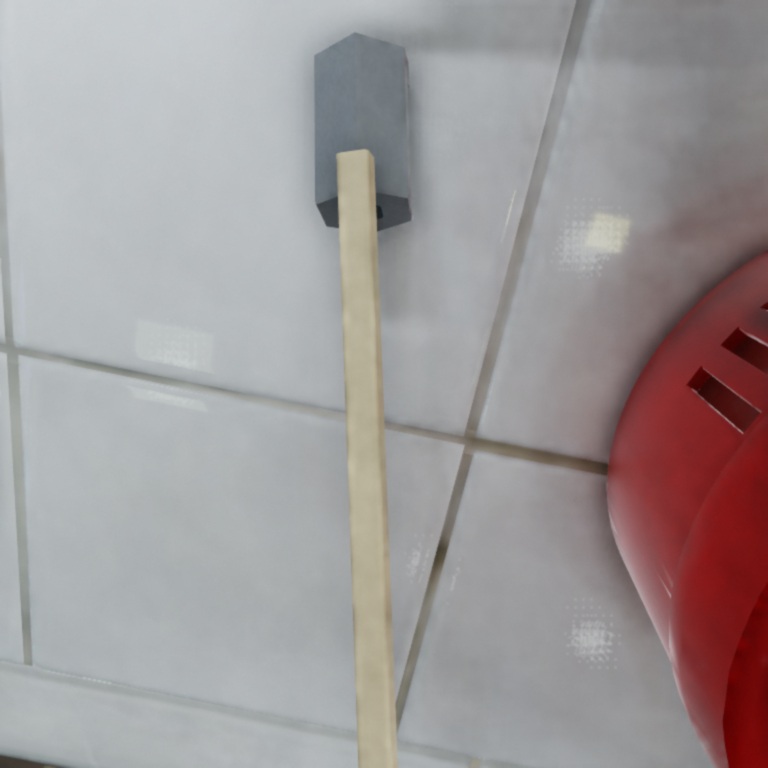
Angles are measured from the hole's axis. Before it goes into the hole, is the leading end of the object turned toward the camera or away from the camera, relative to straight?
toward
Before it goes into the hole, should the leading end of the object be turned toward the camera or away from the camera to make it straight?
away
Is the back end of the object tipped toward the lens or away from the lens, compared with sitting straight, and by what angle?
Away from the lens, 8.6°
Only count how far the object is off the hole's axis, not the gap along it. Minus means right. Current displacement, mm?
1 mm
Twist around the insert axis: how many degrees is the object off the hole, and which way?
9.3°, counterclockwise
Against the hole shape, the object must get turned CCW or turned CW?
CW
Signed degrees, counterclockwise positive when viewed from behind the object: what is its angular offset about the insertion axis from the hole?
+9.3
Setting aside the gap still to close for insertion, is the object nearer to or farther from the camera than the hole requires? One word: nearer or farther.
nearer
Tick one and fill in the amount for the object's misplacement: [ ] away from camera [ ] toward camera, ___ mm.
Toward camera, 20 mm
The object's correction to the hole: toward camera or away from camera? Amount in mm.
Away from camera, 20 mm.
